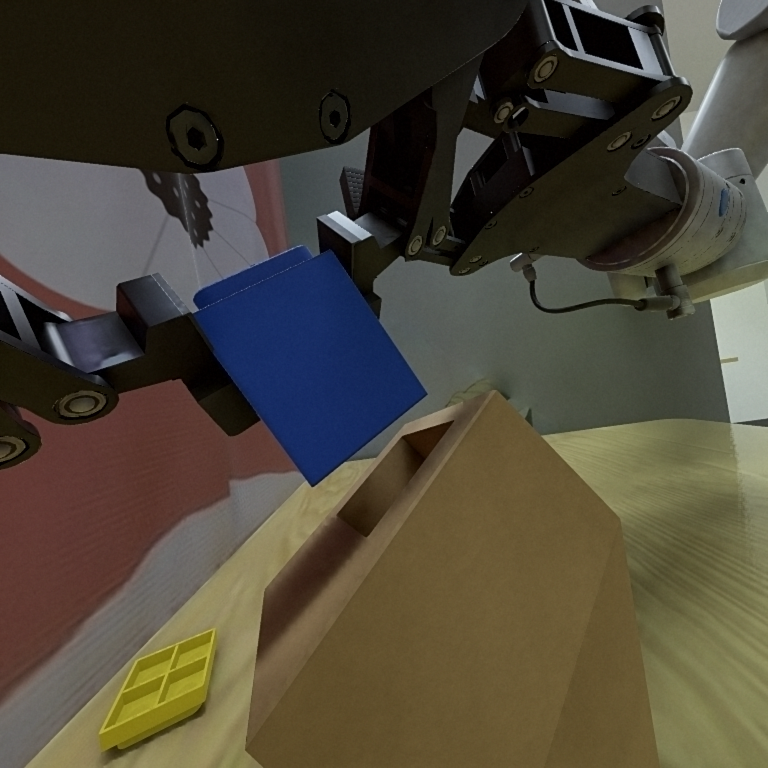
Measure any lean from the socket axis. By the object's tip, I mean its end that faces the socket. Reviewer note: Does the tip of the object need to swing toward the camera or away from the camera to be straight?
The tip needs to swing 5° toward the camera.
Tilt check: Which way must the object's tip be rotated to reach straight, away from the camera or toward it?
The tip must be rotated 5° toward the camera.
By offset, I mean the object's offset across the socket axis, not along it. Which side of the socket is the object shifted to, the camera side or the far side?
The camera side, 4.2 mm.
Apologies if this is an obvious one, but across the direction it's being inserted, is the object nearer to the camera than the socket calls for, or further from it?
nearer
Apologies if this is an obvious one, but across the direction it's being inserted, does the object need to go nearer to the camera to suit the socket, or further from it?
further
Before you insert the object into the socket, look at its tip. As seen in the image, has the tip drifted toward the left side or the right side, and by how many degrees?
The left side, 9 degrees
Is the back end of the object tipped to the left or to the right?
right
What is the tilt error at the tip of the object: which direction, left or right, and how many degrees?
Left, 9°
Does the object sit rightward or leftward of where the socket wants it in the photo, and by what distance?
Rightward, 1.0 mm
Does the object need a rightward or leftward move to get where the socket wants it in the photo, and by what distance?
Leftward, 1.0 mm
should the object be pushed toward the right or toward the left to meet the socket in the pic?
toward the left
